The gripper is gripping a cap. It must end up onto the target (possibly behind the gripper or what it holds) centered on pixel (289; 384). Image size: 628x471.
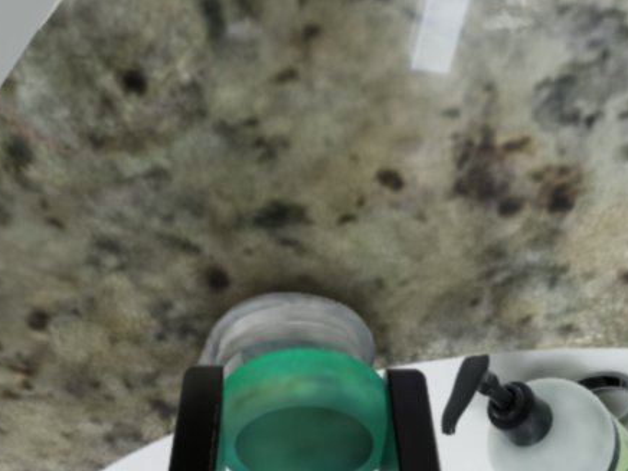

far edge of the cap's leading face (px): (302, 450)
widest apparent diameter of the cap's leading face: 172 px
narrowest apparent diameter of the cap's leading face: 103 px
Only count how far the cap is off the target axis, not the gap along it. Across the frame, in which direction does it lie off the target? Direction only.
right
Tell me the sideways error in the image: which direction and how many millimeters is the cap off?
Right, 2.7 mm
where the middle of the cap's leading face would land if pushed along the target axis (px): (304, 390)
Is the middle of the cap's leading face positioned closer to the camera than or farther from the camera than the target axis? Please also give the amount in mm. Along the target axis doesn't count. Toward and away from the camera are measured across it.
farther, 1.8 mm
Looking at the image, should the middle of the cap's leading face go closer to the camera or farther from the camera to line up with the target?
closer
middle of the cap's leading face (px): (304, 402)
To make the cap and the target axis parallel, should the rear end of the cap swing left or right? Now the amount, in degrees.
left, 1°
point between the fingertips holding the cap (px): (304, 403)
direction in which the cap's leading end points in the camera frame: [-0.03, -0.64, 0.77]
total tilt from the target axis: 1°
